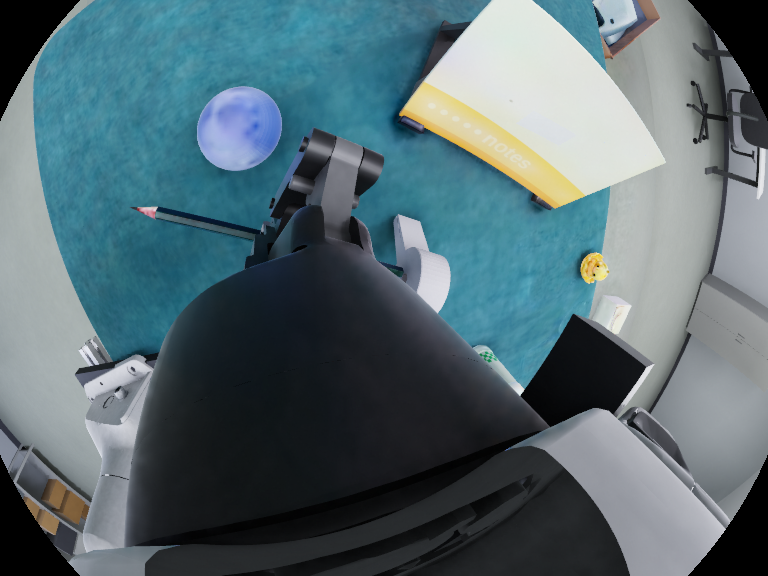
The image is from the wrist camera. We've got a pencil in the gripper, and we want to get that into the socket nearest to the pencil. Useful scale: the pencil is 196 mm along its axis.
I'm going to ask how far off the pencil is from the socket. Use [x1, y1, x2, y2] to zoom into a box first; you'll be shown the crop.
[330, 230, 430, 330]
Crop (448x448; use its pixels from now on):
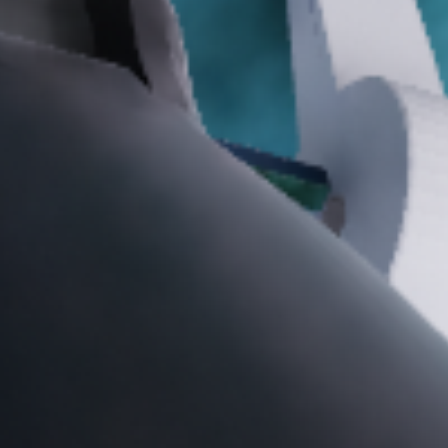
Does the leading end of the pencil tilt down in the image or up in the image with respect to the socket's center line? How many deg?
0.0°
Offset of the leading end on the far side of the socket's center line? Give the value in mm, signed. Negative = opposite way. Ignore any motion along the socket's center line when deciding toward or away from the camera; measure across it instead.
2.5
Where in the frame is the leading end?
(317, 191)
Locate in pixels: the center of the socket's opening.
(331, 224)
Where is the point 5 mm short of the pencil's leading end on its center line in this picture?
(293, 185)
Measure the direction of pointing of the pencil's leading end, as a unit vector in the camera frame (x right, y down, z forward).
[0.84, 0.19, 0.50]
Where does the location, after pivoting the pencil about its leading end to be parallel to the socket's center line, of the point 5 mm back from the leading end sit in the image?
(290, 184)
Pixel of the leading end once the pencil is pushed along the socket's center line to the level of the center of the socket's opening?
(332, 195)
